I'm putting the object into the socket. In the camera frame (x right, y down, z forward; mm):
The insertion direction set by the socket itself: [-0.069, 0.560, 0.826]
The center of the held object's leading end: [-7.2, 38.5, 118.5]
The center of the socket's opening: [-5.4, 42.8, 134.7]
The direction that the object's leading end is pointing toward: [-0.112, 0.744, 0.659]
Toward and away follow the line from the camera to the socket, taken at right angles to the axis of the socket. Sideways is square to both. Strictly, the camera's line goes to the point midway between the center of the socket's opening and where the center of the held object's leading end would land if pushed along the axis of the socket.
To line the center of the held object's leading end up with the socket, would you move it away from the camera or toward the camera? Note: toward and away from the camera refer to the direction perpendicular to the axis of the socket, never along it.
Away

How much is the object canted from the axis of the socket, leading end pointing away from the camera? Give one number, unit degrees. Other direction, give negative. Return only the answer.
-14

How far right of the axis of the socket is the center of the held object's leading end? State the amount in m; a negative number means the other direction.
-0.003

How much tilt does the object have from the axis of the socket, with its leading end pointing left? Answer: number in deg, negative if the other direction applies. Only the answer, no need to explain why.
2
